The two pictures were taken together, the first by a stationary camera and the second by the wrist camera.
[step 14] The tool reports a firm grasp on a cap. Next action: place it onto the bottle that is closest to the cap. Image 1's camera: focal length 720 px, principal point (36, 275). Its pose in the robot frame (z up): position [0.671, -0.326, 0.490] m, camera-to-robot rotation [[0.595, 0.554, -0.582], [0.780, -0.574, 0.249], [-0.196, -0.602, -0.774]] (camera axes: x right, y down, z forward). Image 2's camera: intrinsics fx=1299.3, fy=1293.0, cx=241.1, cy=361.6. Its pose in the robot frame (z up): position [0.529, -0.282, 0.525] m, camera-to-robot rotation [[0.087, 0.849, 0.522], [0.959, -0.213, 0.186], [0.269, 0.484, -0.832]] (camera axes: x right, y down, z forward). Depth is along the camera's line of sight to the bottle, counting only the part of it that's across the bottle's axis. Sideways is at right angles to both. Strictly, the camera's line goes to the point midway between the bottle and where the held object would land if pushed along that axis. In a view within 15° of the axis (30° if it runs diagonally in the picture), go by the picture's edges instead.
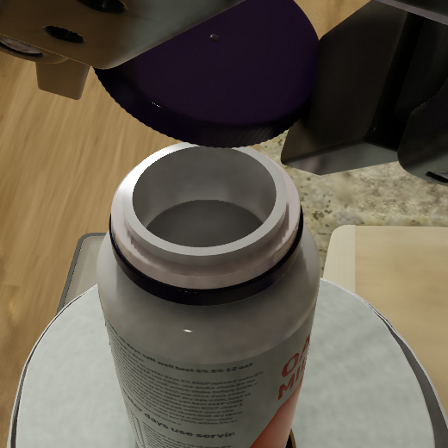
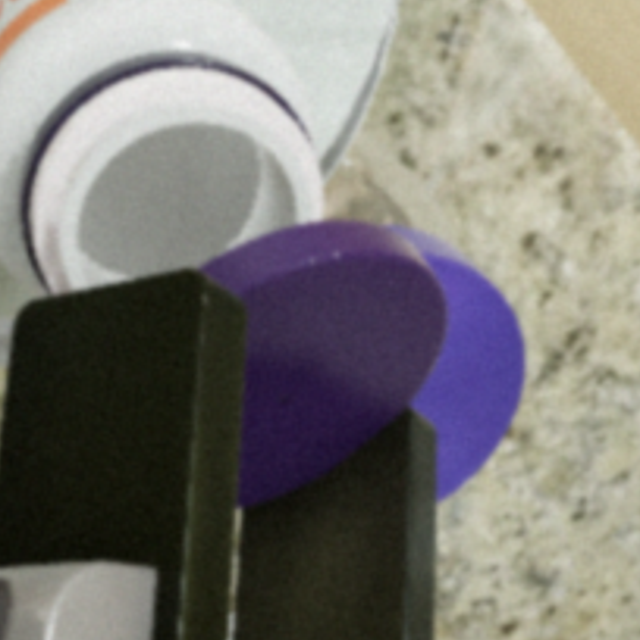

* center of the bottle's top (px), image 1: (202, 192)
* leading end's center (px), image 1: (199, 55)
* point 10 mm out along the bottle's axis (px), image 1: (201, 156)
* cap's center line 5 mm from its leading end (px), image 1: (210, 32)
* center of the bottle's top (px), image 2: (189, 232)
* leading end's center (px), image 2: (265, 360)
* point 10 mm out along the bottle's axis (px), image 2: (210, 266)
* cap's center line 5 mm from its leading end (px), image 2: (287, 395)
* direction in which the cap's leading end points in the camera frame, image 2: [-0.43, -0.71, 0.56]
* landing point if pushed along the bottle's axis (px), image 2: (190, 233)
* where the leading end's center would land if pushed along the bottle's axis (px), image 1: (203, 193)
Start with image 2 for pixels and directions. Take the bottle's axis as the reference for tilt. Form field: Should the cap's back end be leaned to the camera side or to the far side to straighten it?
The back end should be leaned 22° to the camera side.
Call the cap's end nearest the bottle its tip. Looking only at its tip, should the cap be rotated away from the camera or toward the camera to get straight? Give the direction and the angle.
Away from the camera, 22°
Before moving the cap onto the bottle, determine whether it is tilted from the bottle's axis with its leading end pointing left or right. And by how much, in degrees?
left, 1°
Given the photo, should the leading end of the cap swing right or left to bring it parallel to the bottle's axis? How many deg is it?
right, 1°
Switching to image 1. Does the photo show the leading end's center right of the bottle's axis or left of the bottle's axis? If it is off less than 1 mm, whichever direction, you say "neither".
neither
